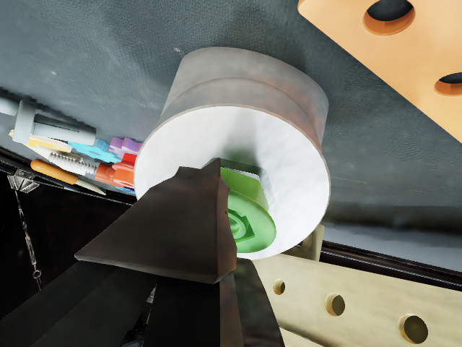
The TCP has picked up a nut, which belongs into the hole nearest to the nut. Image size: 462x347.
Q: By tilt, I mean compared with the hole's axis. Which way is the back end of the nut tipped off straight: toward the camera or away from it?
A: The back end is tipped away from the camera.
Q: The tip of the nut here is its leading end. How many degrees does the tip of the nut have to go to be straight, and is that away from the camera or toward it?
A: 15°, away from the camera
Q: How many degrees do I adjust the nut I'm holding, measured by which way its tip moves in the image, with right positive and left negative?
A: -9°
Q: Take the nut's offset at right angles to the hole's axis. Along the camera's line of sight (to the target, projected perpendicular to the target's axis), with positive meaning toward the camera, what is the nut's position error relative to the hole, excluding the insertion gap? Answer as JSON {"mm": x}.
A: {"mm": 6.4}
